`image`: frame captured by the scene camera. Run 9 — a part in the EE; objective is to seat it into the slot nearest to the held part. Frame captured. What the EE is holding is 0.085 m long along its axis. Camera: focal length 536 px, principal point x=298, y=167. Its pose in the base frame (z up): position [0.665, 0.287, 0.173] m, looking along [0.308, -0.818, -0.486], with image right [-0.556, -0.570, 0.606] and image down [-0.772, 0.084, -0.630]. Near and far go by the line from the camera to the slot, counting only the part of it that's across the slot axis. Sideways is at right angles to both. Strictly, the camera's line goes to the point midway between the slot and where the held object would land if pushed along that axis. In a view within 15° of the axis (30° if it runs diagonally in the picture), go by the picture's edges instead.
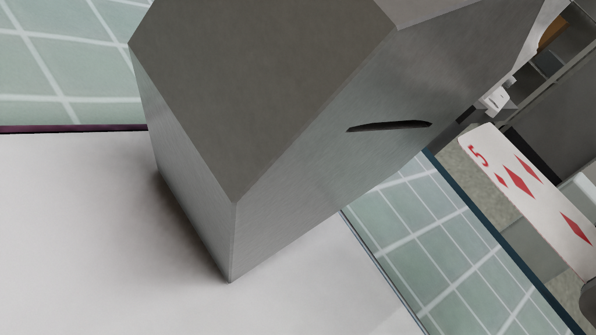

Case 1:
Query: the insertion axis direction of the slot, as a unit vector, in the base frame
[1.00, 0.00, 0.00]
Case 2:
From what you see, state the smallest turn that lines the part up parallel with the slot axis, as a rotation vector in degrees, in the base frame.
[0, -1, -7]
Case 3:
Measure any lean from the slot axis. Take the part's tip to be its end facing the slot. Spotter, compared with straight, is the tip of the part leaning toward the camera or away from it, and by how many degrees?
Toward the camera, 6°
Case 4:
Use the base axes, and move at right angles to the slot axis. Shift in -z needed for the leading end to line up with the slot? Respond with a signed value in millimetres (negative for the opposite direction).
+10
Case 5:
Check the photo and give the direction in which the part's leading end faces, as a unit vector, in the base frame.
[0.99, 0.12, -0.02]
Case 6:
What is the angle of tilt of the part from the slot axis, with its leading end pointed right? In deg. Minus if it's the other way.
-3
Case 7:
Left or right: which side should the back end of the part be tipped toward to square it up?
Left
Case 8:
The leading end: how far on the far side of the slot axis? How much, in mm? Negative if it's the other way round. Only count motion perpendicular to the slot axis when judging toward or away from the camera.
+23
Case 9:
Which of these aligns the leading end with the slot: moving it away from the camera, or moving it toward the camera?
toward
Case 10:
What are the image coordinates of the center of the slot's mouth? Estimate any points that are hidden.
x=397, y=124
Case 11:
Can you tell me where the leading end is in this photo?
x=476, y=128
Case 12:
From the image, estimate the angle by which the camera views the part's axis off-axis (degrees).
86 deg
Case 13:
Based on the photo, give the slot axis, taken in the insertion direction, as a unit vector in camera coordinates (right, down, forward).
[-0.56, -0.77, 0.31]
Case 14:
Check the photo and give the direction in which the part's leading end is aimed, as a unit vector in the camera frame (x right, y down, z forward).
[-0.63, -0.75, 0.22]
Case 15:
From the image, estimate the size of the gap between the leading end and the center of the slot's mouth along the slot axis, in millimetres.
11 mm
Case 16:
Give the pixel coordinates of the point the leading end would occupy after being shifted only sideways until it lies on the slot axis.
x=421, y=153
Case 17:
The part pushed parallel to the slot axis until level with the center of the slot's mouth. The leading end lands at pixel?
x=453, y=102
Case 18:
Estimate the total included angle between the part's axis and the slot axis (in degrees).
7 deg
